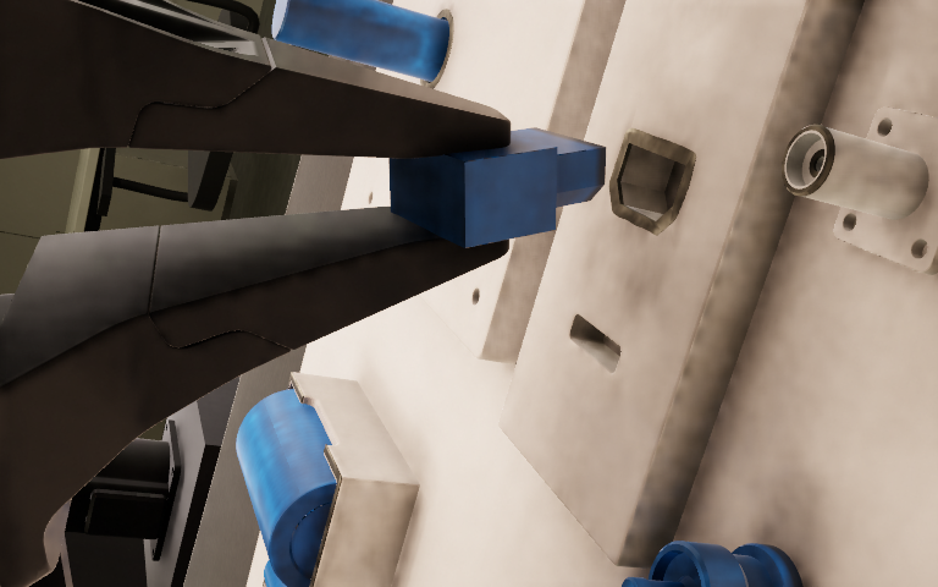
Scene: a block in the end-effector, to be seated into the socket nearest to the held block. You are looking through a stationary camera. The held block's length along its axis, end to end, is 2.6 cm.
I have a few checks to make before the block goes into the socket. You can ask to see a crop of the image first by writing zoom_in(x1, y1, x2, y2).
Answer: zoom_in(310, 0, 750, 440)
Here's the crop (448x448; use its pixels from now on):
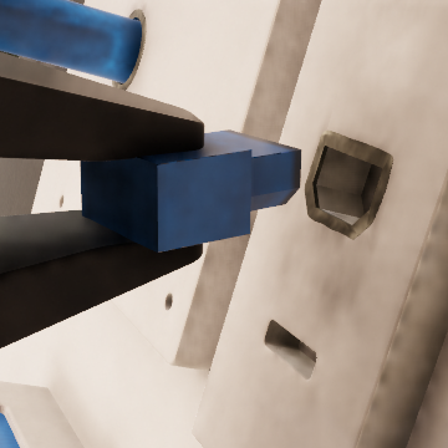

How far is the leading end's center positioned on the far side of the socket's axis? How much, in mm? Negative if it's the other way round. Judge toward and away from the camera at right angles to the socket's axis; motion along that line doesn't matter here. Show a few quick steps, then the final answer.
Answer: Leading end at (262, 168), socket at (342, 186)
Gap along the axis ≈ 14.5 mm
Pushed straight in, it lands at (343, 187)
Its miss has a component of 1.4 px closer to the camera
Scale that way ≈ 3.37 px/mm
Offset = 1.4 / 3.37 = 0.4 mm
=> -0.4

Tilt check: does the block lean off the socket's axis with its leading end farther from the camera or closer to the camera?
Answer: Farther

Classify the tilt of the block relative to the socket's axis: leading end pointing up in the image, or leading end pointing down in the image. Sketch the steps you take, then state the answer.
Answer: Leading end at (262, 168)
20 mm back along its center line: (150, 186)
If it were straight, that would be at (141, 138)
The difference has a component of 44.3 px down in the image
At about 7.09 px/mm, that's 44.3 / 7.09 = 6.2 mm
Its rear end leans asin(6.2 / 20) = 18° that way, so its leading end points up in the image
=> Up

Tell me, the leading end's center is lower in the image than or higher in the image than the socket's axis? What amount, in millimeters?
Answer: Lower, 0.2 mm

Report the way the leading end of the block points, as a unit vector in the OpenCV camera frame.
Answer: [0.84, -0.19, 0.51]

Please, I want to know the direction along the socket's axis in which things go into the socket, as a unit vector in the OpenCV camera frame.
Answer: [0.90, 0.16, 0.39]
